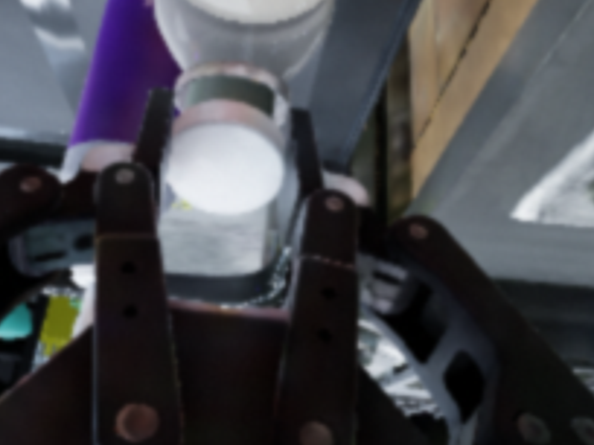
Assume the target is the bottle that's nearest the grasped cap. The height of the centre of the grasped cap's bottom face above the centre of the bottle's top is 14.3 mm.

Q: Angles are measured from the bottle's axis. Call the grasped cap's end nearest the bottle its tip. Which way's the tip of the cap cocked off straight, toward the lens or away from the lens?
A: Away

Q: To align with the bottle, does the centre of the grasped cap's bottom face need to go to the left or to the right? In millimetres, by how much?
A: right, 0.5 mm

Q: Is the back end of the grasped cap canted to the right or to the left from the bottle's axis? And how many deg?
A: 0°

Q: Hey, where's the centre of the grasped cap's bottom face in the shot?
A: (225,149)

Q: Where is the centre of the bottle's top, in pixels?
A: (232,107)

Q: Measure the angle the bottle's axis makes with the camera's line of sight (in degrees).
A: 60°

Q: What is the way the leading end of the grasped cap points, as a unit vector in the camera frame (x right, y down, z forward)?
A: [0.05, -0.64, 0.77]

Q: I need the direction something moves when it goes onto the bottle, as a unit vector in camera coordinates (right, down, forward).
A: [0.10, -0.88, 0.46]

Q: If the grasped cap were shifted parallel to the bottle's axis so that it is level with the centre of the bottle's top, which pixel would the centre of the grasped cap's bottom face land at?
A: (231,106)

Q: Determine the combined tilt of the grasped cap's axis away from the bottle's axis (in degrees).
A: 23°
